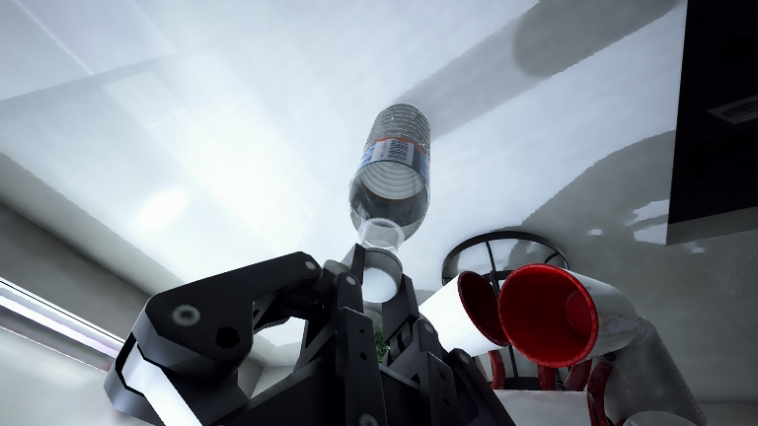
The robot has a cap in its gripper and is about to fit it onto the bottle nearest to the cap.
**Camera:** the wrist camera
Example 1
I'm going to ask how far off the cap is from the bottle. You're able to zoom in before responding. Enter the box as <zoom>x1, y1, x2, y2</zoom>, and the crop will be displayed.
<zoom>300, 190, 420, 310</zoom>
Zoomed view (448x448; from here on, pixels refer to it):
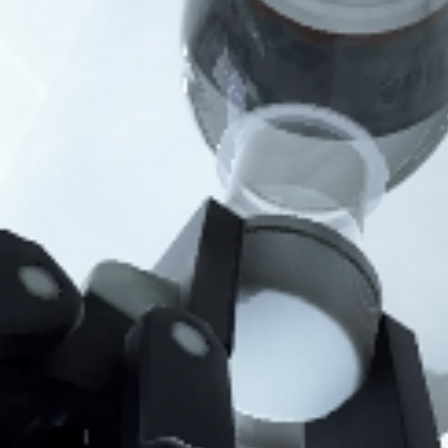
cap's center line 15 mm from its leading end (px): (268, 358)
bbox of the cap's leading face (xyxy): [197, 213, 382, 356]
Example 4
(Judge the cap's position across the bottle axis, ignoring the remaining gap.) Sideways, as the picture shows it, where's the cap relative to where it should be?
Too far right
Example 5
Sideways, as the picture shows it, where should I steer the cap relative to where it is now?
Further left
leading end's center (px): (288, 288)
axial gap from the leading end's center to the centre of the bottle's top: 29 mm
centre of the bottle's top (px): (300, 175)
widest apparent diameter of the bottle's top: 174 px
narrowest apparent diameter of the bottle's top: 122 px
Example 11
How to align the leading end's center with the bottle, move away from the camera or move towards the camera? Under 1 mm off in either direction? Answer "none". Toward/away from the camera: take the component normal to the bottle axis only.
away
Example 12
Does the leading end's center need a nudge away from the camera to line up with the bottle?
yes
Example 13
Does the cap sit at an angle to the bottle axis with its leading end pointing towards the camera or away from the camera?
away
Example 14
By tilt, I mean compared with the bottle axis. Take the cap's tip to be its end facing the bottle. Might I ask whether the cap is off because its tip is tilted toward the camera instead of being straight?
No
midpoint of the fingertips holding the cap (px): (275, 308)
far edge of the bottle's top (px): (289, 232)
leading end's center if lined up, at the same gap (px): (275, 301)
